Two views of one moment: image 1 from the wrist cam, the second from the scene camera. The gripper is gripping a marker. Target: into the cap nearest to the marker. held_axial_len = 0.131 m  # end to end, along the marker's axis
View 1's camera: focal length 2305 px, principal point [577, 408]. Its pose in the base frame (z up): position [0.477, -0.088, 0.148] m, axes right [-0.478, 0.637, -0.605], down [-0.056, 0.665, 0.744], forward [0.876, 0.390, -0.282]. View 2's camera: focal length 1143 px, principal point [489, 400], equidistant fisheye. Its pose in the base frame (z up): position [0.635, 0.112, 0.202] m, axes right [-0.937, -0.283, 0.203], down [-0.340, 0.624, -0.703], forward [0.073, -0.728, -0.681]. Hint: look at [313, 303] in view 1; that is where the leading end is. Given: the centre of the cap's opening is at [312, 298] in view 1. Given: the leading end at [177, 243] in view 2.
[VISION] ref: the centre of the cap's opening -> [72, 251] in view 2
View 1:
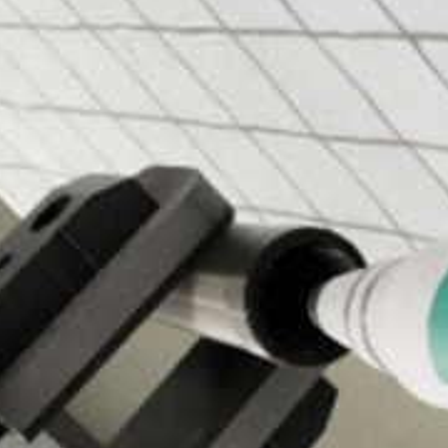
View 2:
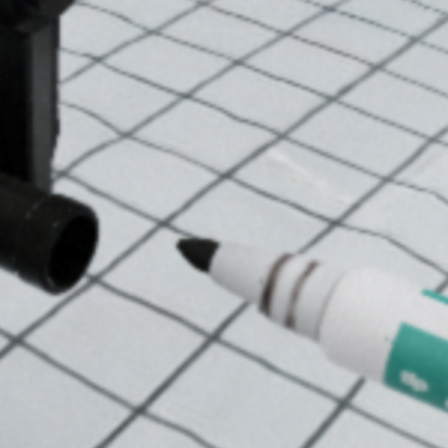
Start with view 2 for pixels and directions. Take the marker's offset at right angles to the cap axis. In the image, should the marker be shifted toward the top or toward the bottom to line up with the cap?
Toward the bottom
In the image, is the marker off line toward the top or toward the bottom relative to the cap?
Toward the top
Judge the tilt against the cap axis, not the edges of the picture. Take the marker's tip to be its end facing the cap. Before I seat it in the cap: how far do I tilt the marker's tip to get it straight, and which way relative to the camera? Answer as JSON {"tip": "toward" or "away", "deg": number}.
{"tip": "away", "deg": 1.7}
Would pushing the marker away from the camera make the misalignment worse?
Yes
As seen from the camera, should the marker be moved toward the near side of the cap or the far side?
near
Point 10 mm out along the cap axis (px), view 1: [351, 306]
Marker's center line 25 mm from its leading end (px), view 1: [424, 318]
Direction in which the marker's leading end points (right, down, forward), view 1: [-0.52, -0.09, 0.85]
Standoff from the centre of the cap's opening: 1.69 cm
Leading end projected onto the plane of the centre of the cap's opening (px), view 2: [94, 209]
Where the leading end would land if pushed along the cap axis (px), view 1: [248, 290]
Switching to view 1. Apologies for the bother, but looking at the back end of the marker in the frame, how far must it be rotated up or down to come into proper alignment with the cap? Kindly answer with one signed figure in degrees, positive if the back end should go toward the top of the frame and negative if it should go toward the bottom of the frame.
-1.6°
